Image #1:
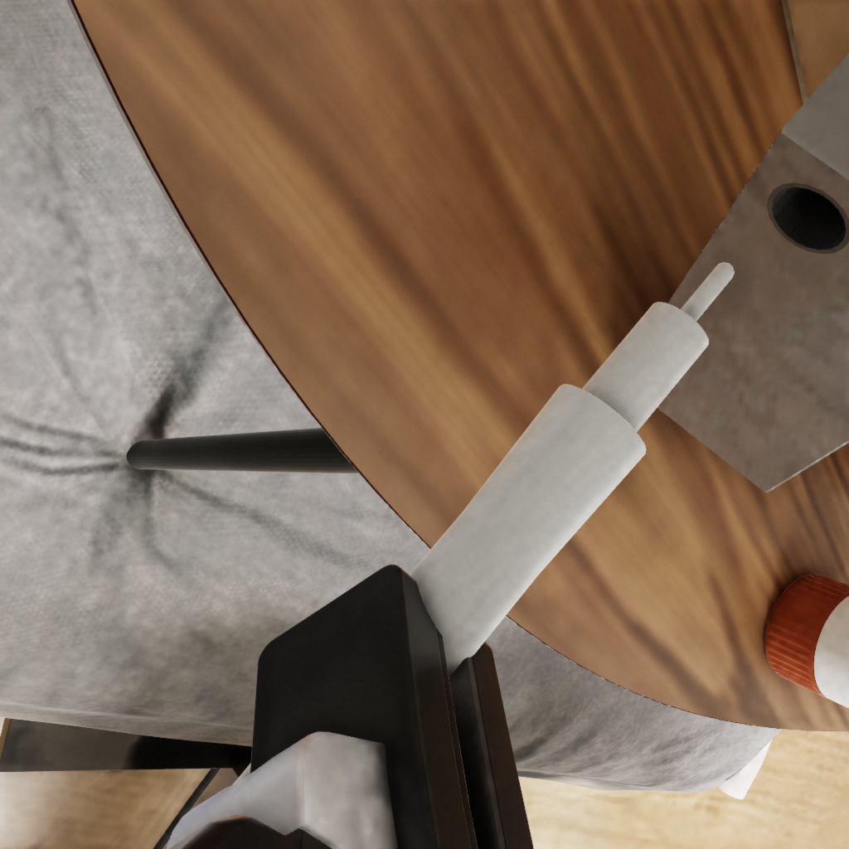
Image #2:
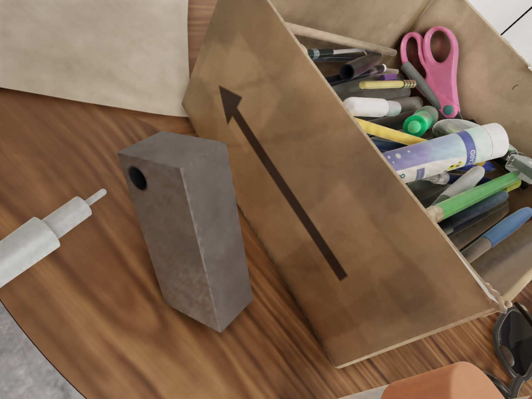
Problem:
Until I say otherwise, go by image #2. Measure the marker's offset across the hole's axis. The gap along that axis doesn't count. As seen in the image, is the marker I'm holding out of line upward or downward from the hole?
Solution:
upward
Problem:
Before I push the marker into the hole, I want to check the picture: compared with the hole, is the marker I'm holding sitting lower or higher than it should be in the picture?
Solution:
higher
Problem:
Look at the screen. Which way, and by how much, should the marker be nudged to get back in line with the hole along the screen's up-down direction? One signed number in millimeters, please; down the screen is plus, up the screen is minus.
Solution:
+1.9 mm
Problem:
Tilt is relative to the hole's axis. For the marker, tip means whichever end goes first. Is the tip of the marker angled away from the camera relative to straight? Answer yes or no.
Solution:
no
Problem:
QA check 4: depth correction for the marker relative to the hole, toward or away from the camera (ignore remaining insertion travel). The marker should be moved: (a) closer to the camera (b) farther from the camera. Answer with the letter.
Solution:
a
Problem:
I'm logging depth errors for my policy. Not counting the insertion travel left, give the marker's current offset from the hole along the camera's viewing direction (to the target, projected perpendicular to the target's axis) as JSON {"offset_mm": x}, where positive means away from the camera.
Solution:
{"offset_mm": 3.2}
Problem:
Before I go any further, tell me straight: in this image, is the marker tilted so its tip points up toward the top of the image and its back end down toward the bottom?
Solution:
Yes
